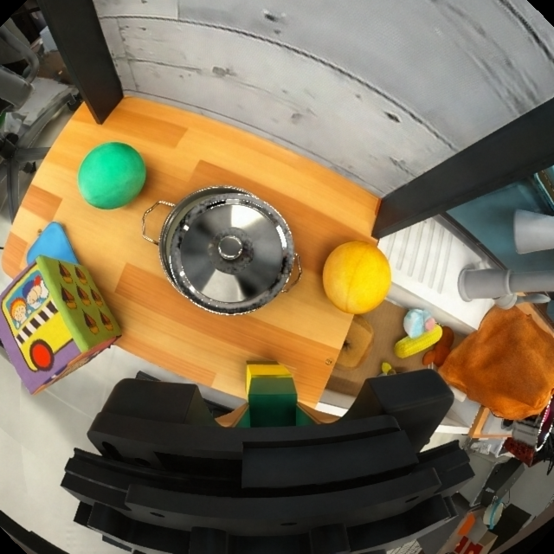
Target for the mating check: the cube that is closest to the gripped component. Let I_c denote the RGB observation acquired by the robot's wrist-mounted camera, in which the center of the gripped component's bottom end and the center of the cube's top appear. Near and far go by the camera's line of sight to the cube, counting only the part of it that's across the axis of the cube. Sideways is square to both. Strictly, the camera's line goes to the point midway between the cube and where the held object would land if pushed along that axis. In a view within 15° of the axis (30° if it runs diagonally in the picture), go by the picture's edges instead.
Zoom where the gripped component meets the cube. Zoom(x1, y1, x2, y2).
zoom(230, 340, 330, 440)
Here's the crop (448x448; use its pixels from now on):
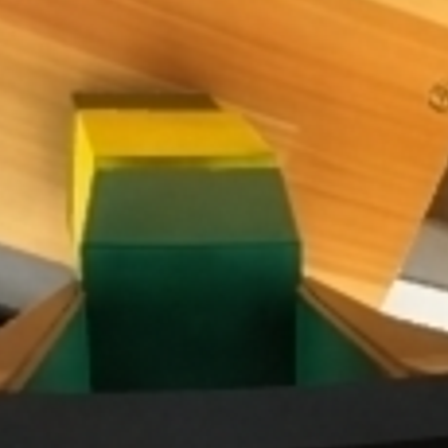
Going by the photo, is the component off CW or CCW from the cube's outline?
It's off 3° CCW.
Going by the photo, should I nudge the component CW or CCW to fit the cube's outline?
Nudge it 3° CW.
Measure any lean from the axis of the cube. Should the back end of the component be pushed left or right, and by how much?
Right, 9°
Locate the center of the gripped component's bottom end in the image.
(187, 251)
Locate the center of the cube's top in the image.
(182, 242)
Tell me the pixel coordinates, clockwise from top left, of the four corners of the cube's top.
(92, 154), (279, 154), (267, 320), (86, 325)
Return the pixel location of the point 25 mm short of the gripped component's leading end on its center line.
(191, 326)
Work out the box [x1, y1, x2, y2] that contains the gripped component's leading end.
[92, 165, 282, 329]
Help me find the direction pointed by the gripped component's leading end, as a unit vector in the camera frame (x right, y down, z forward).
[-0.04, 0.02, 1.00]
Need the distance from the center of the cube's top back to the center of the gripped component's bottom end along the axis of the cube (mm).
4.3 mm
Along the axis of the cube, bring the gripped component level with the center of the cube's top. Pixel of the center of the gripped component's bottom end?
(183, 241)
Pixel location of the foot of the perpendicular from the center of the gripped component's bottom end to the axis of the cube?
(187, 251)
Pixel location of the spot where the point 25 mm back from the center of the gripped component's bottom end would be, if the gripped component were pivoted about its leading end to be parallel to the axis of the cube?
(220, 317)
